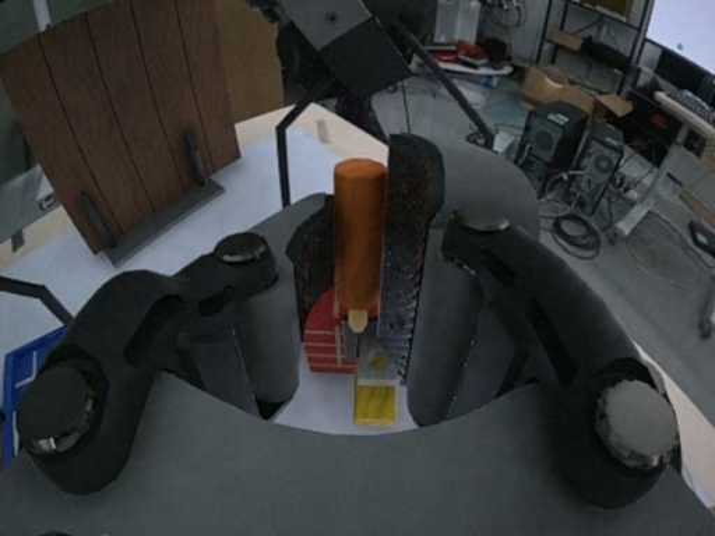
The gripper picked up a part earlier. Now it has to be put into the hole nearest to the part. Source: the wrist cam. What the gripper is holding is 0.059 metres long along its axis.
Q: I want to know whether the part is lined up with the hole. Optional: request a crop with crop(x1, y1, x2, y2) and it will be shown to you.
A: crop(260, 240, 430, 410)
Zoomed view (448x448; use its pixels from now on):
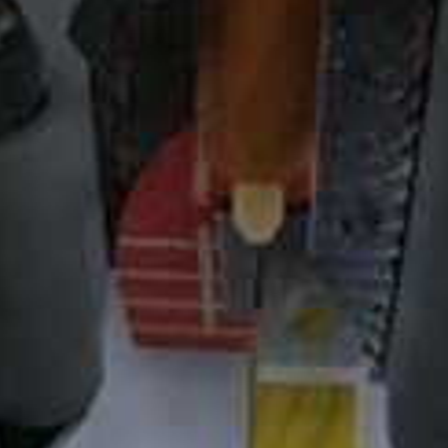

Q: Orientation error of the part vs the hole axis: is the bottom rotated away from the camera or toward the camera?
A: toward

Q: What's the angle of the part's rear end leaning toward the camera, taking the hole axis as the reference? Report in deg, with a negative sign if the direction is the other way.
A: -11.2

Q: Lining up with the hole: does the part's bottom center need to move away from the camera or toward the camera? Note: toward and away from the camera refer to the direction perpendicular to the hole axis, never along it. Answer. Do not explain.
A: away

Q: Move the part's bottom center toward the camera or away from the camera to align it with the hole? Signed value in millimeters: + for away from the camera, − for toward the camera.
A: +2.1

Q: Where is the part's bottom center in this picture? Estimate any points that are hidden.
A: [257, 234]

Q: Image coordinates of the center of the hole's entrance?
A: [311, 315]

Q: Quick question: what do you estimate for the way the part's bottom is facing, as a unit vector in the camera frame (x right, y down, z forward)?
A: [-0.01, 0.78, 0.62]

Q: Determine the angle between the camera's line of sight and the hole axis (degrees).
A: 25.3 degrees

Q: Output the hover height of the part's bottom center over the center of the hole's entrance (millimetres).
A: 28.0 mm

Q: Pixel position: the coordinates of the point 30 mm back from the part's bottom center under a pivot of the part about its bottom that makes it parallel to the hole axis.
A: [260, 91]

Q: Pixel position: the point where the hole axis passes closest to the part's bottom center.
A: [324, 226]

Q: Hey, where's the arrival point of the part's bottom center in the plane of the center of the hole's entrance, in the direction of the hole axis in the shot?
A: [255, 322]
